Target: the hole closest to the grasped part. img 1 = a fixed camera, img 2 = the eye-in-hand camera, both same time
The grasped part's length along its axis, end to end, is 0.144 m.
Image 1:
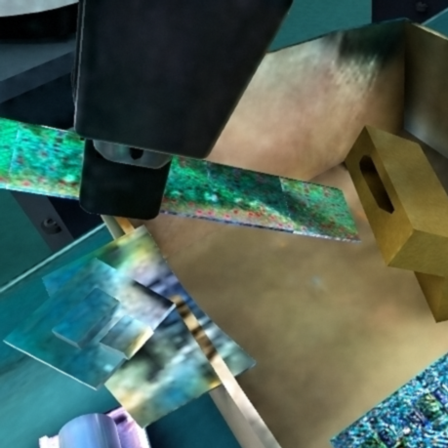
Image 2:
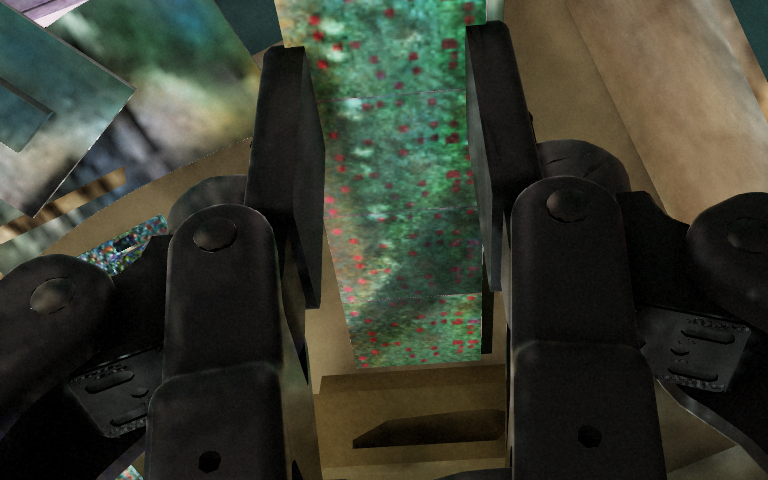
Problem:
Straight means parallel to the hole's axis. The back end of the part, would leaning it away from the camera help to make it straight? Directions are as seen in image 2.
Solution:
No

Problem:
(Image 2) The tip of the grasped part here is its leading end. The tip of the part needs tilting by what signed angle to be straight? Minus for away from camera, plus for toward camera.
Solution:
-3.2°

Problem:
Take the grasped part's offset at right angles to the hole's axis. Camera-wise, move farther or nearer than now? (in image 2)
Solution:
Nearer
